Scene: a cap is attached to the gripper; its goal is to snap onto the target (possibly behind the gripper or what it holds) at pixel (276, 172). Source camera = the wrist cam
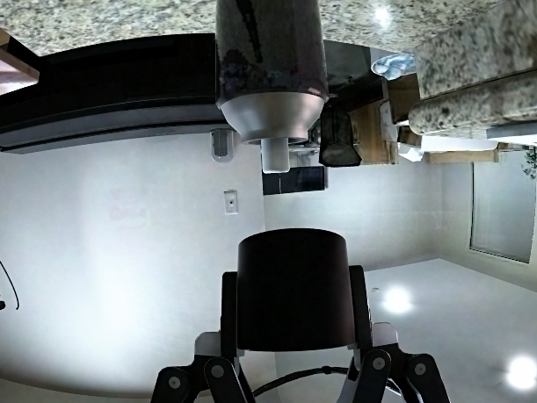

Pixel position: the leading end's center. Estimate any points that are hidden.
x=292, y=248

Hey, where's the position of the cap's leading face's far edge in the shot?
x=291, y=262

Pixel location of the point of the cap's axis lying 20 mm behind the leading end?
x=293, y=289

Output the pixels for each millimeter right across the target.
2.2

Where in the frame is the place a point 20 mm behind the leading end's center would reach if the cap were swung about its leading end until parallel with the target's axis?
x=293, y=286

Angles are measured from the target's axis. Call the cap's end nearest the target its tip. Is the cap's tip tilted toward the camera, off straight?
No.

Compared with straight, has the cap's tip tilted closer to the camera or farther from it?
Farther from the camera.
